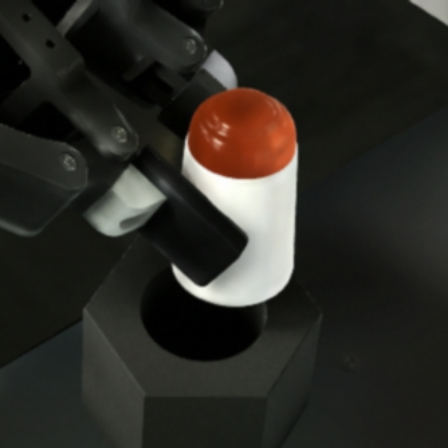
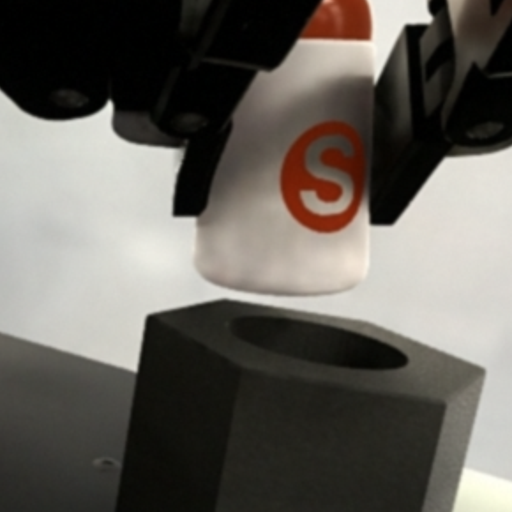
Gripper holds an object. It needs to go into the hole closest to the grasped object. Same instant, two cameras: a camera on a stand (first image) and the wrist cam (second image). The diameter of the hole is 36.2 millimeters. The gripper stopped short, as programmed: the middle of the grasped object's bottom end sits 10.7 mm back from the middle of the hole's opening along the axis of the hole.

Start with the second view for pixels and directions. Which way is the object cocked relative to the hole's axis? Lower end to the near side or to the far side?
far side
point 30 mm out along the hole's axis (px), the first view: (209, 243)
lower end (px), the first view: (231, 269)
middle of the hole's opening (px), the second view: (315, 340)
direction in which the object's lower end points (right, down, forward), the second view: [-0.01, 0.97, 0.25]
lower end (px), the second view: (277, 278)
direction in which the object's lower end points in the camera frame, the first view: [-0.06, 0.73, 0.68]
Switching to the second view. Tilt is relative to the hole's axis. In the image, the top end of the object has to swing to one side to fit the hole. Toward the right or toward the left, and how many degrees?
Toward the right, 7°
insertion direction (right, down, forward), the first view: [-0.06, 0.63, 0.78]
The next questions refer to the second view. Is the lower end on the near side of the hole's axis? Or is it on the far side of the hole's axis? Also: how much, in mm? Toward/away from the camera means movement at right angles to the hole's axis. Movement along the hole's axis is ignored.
far side, 1.8 mm
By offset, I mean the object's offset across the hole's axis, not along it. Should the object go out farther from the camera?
No
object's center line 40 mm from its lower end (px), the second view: (290, 75)
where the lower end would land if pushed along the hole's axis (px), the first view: (229, 292)
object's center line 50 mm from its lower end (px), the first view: (242, 132)
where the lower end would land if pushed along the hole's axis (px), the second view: (267, 329)
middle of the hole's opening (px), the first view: (203, 309)
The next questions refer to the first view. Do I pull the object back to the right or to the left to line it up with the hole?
left
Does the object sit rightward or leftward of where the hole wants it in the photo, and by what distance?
Rightward, 6.8 mm
